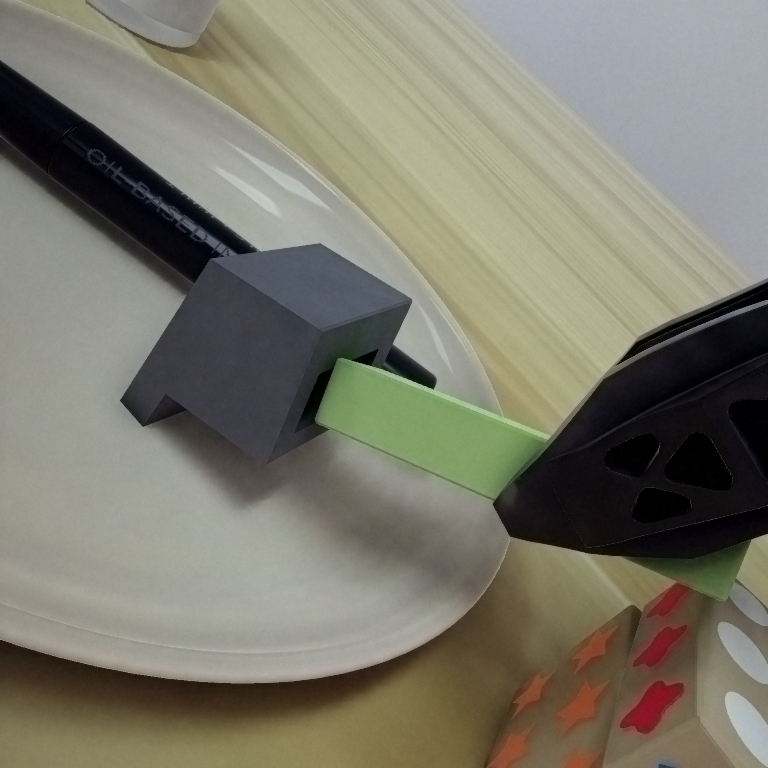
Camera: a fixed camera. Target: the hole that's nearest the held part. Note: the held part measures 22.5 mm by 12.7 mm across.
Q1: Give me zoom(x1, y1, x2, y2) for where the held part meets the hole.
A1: zoom(270, 300, 590, 620)
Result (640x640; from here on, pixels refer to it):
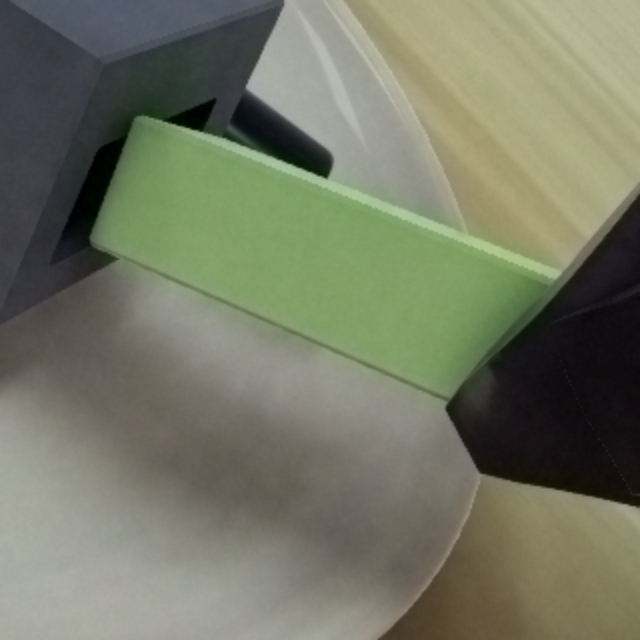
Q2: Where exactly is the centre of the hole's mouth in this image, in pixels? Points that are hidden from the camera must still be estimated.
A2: (136, 178)
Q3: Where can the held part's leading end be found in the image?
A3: (157, 186)
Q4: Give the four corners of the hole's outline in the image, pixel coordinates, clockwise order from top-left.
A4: (98, 147), (218, 96), (168, 204), (46, 268)
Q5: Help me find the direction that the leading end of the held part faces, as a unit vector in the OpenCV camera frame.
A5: [-0.86, -0.35, 0.36]
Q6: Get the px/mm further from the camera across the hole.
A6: 3.3
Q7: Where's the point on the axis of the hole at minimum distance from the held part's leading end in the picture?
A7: (154, 190)
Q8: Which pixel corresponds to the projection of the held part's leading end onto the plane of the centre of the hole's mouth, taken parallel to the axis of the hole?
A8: (140, 175)
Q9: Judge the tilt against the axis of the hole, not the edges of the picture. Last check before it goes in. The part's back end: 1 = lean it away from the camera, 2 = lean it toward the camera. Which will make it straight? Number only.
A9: 1
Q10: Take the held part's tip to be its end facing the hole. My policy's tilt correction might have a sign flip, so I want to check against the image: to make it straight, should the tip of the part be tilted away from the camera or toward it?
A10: The tip should be tilted toward the camera.
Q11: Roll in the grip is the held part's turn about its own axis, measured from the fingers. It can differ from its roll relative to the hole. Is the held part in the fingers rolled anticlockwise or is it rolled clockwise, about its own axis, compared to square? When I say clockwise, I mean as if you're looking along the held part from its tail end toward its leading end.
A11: clockwise
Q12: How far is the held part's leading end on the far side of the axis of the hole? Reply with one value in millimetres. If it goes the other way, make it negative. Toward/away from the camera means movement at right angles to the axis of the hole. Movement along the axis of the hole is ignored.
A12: 0.2
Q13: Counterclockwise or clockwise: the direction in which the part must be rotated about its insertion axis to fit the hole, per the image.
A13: counterclockwise
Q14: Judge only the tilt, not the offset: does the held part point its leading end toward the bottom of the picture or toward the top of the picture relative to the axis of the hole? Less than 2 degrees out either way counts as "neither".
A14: down
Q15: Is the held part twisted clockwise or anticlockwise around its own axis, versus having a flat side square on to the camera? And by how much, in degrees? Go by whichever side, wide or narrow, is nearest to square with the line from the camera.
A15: anticlockwise, 5.0 degrees
